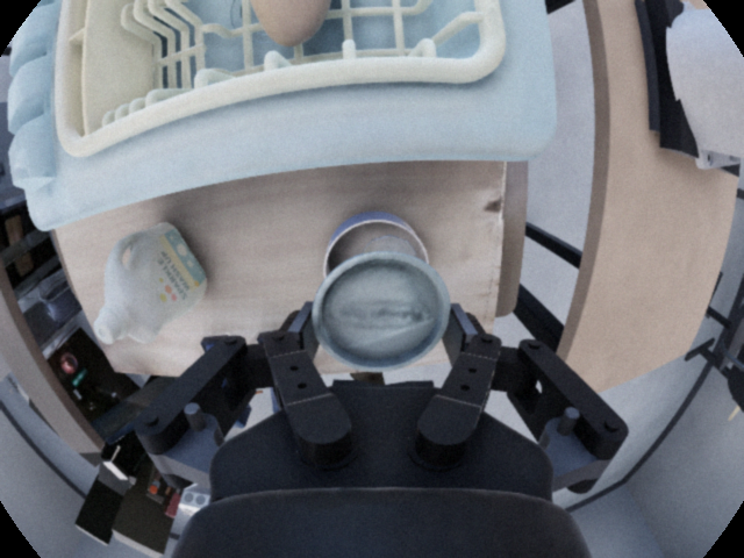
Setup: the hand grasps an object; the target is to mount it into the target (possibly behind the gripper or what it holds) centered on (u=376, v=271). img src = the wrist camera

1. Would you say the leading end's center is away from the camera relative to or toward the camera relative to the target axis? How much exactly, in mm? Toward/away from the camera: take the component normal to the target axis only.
5.5 mm away
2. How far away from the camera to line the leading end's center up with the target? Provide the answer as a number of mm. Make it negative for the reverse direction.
-5.5
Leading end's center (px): (380, 310)
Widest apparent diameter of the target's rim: 102 px
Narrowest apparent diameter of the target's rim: 92 px
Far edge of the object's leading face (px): (389, 354)
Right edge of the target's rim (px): (427, 262)
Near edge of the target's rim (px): (367, 222)
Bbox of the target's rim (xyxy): [326, 222, 426, 314]
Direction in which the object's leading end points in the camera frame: [-0.08, -0.40, 0.91]
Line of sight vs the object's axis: 30.4 degrees
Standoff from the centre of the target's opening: 34.3 mm
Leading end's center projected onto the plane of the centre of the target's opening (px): (375, 280)
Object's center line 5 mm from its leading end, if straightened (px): (381, 315)
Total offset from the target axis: 5.7 mm
